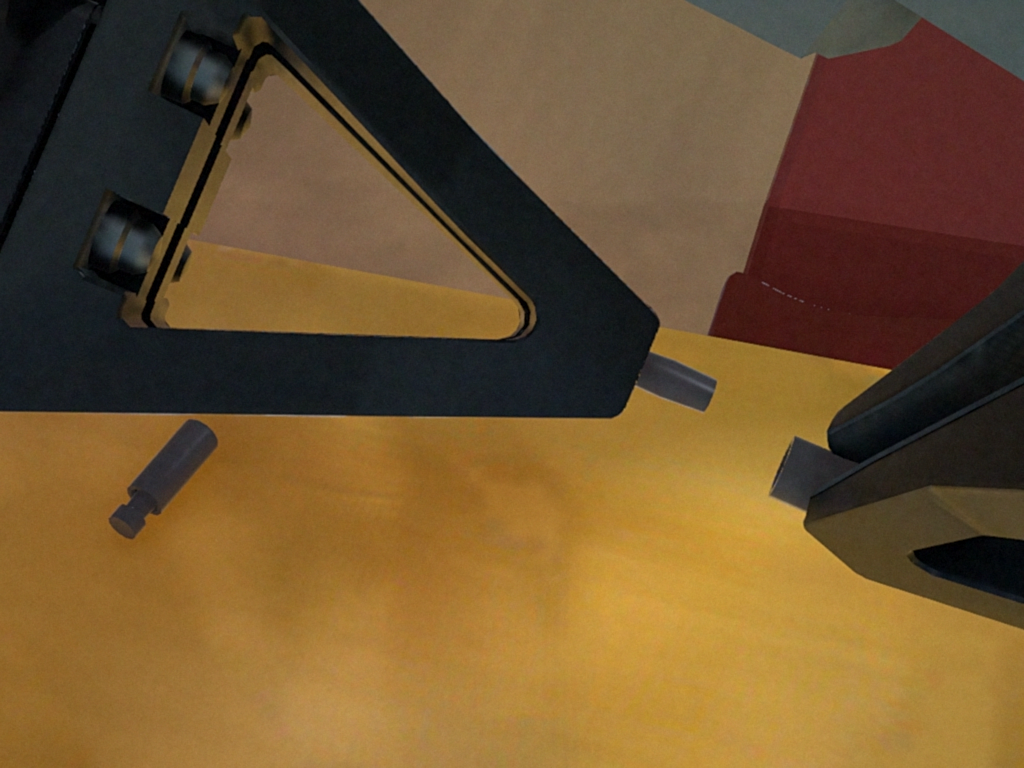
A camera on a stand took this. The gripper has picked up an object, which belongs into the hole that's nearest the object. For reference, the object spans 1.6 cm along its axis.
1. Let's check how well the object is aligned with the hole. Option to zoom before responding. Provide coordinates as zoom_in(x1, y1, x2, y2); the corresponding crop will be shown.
zoom_in(560, 270, 870, 580)
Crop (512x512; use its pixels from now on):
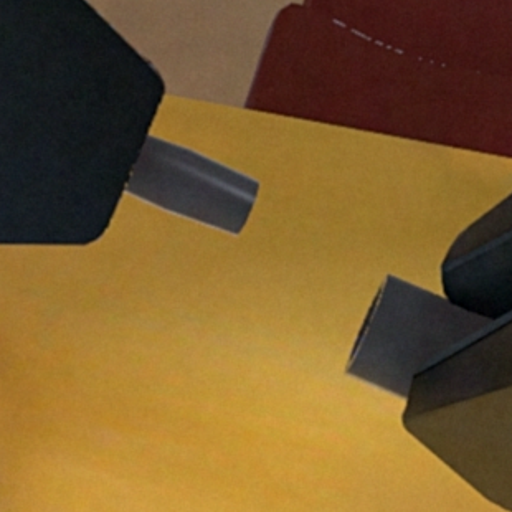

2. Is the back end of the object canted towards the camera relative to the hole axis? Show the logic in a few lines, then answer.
If it were straight, the object would be seen about 90° from end-on
It's seen about 81° from end-on
Its back end leans 90 - 81 = 9° towards the camera, so its leading end points away from the camera
=> Yes

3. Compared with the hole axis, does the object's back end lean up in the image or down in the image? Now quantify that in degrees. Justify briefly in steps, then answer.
Leading end at (247, 208)
10 mm back along its center line: (128, 160)
If it were straight, that would be at (129, 157)
The difference has a component of 3.4 px down in the image
At about 12.83 px/mm, that's 3.4 / 12.83 = 0.3 mm
Its back end leans asin(0.3 / 10) = 2° that way, so its leading end points up in the image
=> 2 degrees down

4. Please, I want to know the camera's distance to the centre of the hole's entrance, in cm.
21.6 cm

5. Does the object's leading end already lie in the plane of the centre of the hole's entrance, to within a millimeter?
No

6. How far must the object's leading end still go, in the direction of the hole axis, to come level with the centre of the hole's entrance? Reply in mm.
12.0 mm

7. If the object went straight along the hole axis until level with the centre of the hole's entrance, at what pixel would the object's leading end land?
(390, 270)

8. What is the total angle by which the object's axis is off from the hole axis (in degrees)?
9
